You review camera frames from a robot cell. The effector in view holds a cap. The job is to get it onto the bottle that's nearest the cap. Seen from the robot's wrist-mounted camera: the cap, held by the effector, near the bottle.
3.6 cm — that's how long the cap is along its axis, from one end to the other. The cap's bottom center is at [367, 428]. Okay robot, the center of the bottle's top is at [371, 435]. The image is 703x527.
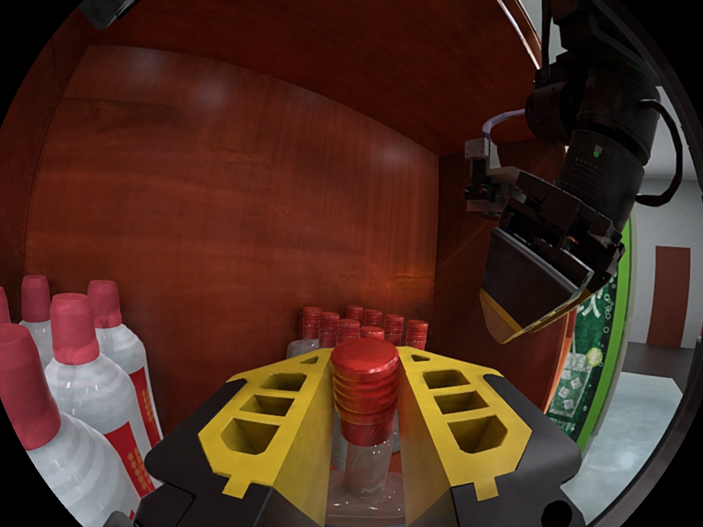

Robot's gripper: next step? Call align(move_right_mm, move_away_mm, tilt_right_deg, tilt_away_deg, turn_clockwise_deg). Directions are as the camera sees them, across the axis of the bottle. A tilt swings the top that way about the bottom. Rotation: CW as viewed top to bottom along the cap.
align(2.2, 0.5, 6, 12, 0)
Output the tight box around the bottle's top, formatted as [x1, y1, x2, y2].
[348, 422, 394, 449]
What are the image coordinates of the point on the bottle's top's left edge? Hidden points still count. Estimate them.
[348, 432]
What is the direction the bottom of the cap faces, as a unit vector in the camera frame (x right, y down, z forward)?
[0.05, 0.98, 0.19]
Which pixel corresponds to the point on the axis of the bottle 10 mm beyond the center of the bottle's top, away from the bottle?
[374, 415]
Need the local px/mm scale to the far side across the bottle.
1.4
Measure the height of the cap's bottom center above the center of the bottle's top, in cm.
0.36
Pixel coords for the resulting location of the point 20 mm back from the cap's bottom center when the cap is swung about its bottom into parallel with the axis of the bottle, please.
[372, 385]
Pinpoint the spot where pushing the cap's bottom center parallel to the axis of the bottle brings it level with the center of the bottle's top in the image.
[366, 435]
